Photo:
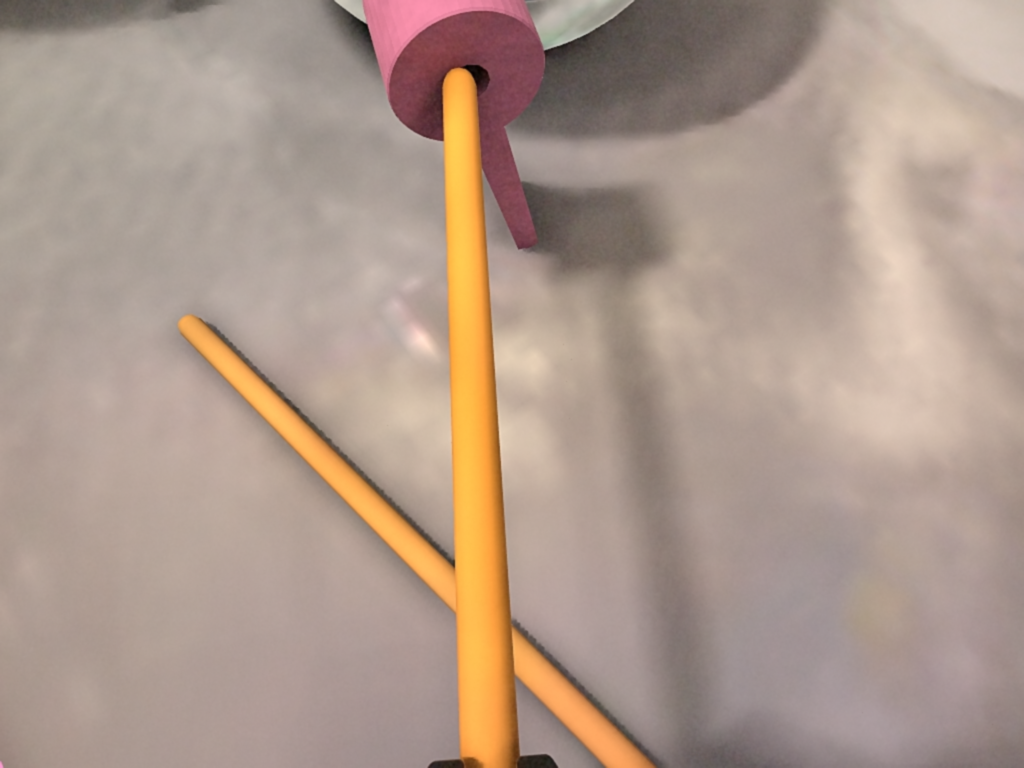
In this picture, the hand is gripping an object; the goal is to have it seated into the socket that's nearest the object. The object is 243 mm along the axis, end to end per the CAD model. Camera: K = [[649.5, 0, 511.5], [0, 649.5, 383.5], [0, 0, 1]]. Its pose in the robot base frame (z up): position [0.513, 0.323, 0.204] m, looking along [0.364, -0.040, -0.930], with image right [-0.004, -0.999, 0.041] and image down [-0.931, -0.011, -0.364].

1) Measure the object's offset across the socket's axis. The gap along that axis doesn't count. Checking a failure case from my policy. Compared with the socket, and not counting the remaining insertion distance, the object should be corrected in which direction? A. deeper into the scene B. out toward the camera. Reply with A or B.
A
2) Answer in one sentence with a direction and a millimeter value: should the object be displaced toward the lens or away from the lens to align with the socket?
It should be displaced 3.5 mm away from the lens.
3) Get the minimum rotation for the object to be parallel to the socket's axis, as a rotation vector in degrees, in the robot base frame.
[1, -2, 12]
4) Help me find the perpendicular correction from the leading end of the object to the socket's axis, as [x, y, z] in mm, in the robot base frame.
[0.6, -2.1, -3.1]
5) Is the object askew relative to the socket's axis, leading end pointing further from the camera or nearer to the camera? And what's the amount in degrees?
further, 4.9°
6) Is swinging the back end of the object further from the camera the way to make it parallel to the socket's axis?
yes
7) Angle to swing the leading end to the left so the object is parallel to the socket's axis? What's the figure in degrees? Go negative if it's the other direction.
11.4
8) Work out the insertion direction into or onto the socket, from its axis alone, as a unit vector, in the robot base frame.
[0.96, 0.27, 0.00]
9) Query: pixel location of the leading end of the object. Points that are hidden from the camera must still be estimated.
(459, 79)
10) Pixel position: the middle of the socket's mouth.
(468, 83)
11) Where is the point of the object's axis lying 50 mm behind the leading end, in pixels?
(469, 300)
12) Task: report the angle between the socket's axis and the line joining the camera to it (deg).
45.4°
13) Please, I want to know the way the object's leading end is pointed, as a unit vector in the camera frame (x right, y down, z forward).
[-0.07, -0.92, 0.40]
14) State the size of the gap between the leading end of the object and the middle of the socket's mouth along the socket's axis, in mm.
1.7 mm
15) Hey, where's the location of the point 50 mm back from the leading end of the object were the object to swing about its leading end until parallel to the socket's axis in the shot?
(531, 297)
